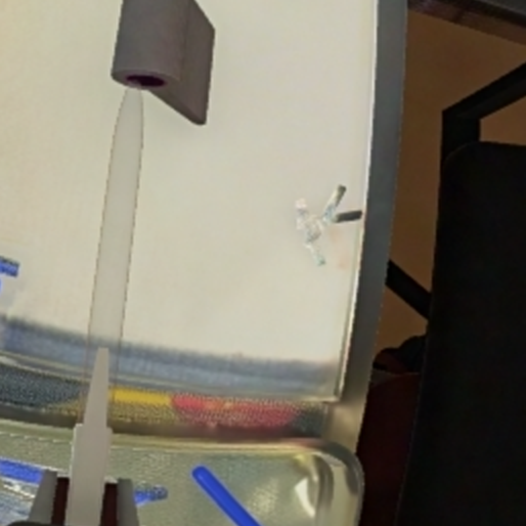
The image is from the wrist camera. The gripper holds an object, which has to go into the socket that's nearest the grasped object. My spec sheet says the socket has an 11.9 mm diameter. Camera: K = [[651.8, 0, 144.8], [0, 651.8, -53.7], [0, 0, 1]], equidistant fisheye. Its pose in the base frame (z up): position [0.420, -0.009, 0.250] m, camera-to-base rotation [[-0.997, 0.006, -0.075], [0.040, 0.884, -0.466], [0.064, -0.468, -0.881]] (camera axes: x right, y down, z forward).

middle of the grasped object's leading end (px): (134, 82)
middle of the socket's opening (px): (145, 81)
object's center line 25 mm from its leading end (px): (125, 160)
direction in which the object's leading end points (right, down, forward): [0.10, -0.77, 0.63]
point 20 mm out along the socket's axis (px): (137, 143)
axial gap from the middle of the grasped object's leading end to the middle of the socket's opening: 0.25 cm
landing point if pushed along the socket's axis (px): (135, 75)

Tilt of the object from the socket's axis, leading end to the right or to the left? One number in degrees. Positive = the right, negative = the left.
-1

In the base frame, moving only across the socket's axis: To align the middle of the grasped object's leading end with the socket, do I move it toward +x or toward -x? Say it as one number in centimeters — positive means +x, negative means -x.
-0.33

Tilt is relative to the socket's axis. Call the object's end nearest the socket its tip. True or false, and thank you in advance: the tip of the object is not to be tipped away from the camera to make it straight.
True

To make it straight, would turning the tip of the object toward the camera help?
Yes

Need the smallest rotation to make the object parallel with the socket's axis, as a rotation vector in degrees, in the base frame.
[-10, 2, -1]

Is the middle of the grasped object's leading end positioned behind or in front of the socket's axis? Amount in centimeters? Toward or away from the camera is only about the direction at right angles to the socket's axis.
Hard to tell from this view: somewhere between 1.30 cm in front and 0.30 cm in front. I'd look again from closer, or from another side.

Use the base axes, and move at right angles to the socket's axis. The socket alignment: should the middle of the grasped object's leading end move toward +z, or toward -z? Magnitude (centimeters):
Can't tell exactly from this view: somewhere between 0.70 cm -z and 0.20 cm +z. A closer look or another angle would help.

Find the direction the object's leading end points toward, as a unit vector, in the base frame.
[-0.15, -0.97, -0.18]
